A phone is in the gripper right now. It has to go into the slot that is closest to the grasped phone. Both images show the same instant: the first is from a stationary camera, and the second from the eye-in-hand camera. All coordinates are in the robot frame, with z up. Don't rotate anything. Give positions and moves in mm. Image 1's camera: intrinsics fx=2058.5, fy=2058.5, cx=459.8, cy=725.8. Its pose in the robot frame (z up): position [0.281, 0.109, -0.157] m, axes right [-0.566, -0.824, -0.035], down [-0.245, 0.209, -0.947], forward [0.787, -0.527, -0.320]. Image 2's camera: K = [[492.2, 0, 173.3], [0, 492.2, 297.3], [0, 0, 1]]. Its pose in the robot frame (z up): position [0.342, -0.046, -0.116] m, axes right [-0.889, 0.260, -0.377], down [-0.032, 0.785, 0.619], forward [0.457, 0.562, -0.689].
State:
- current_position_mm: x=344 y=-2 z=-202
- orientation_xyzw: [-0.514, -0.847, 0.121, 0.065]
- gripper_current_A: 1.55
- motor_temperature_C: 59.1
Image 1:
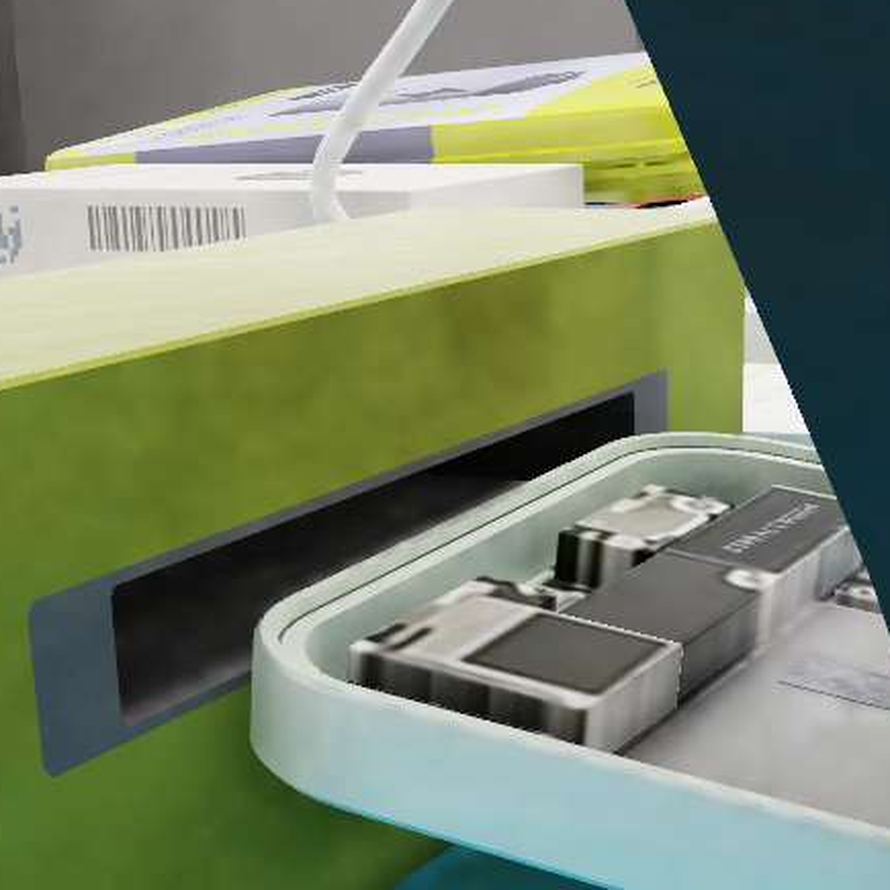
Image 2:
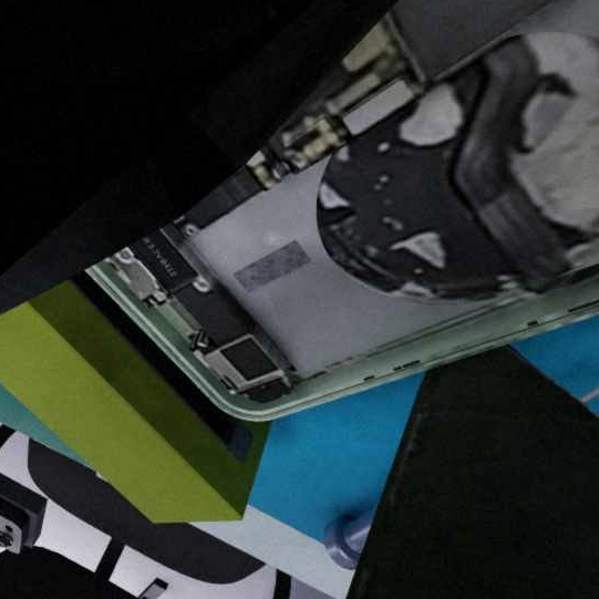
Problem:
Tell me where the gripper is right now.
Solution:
x=344 y=-2 z=-202

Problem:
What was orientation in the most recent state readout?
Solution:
[-0.514, -0.847, 0.121, 0.065]

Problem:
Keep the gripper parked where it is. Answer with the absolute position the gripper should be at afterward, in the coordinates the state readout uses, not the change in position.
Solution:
x=344 y=-2 z=-202
